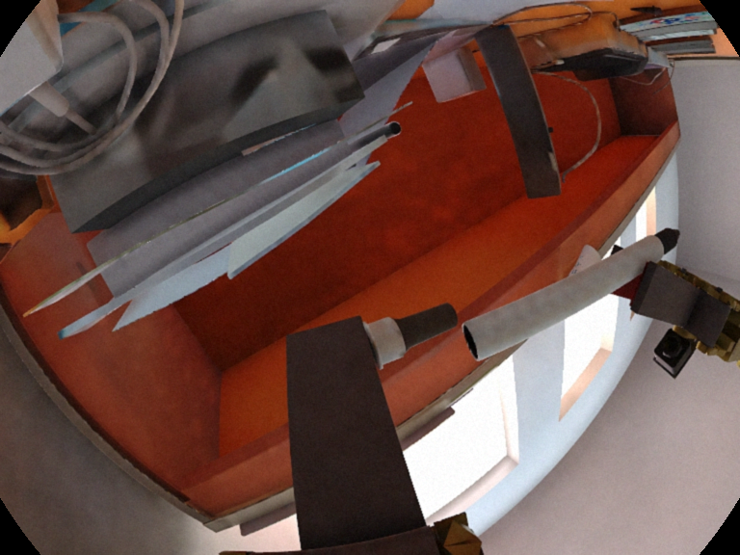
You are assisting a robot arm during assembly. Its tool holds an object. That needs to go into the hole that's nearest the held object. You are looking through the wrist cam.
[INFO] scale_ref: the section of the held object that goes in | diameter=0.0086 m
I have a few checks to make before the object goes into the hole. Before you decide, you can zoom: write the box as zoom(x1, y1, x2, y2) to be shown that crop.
zoom(340, 190, 520, 370)
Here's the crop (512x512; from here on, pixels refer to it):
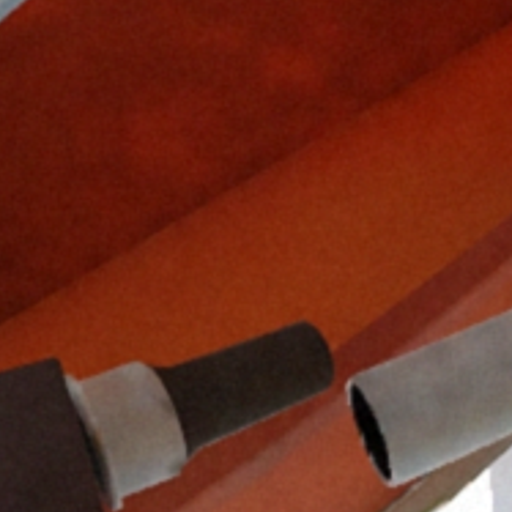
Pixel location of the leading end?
(317, 353)
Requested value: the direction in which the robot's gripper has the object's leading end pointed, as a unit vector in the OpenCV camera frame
[0.93, -0.31, 0.19]
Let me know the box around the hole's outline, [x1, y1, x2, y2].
[349, 384, 391, 480]
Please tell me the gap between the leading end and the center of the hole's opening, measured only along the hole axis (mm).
5 mm
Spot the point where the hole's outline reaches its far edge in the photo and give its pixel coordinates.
(360, 433)
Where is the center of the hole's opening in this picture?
(370, 432)
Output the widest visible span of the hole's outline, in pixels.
102 px
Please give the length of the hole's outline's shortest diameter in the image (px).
20 px
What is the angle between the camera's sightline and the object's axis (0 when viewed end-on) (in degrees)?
67 deg
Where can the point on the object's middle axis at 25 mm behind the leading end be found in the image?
(107, 436)
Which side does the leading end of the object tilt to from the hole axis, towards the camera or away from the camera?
away
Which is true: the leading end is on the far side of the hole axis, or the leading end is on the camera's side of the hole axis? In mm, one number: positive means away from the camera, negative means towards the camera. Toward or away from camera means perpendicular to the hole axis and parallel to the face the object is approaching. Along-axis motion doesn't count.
-13
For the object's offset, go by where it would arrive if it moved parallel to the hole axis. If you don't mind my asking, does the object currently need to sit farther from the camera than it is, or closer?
farther
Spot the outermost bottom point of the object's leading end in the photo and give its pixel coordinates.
(332, 388)
